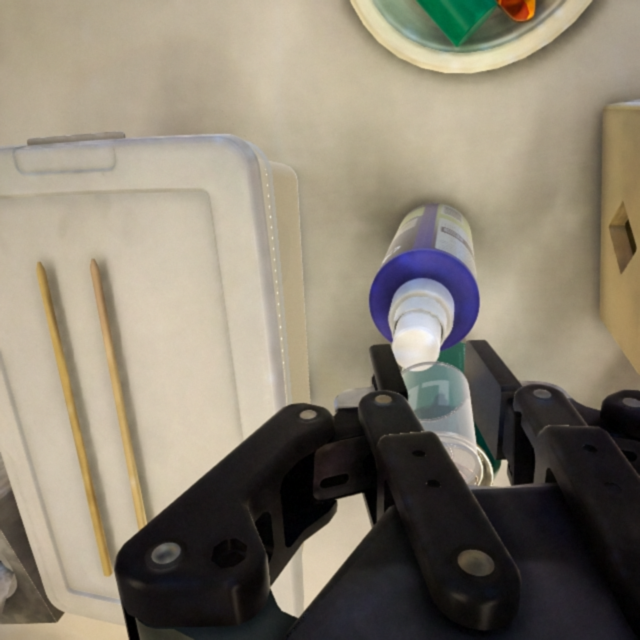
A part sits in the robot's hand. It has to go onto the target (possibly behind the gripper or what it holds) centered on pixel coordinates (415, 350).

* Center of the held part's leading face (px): (428, 392)
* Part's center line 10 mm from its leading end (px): (433, 413)
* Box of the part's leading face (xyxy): [388, 360, 468, 420]
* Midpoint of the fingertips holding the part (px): (425, 368)
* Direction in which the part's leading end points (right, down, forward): [0.02, -0.56, 0.83]
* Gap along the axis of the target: 26 mm
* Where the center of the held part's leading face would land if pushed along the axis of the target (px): (431, 358)
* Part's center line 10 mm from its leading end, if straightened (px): (426, 407)
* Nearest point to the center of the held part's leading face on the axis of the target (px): (409, 383)
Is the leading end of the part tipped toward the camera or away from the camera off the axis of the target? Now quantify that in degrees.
12° toward
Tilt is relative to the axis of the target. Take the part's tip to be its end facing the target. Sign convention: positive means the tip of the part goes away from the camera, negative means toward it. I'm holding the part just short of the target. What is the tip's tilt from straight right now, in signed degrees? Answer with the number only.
-12
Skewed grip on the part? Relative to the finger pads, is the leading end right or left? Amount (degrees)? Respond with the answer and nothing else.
2° right
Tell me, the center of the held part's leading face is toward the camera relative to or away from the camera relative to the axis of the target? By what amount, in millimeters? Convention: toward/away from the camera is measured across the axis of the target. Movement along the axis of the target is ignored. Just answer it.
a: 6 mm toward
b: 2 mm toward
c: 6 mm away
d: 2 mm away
d
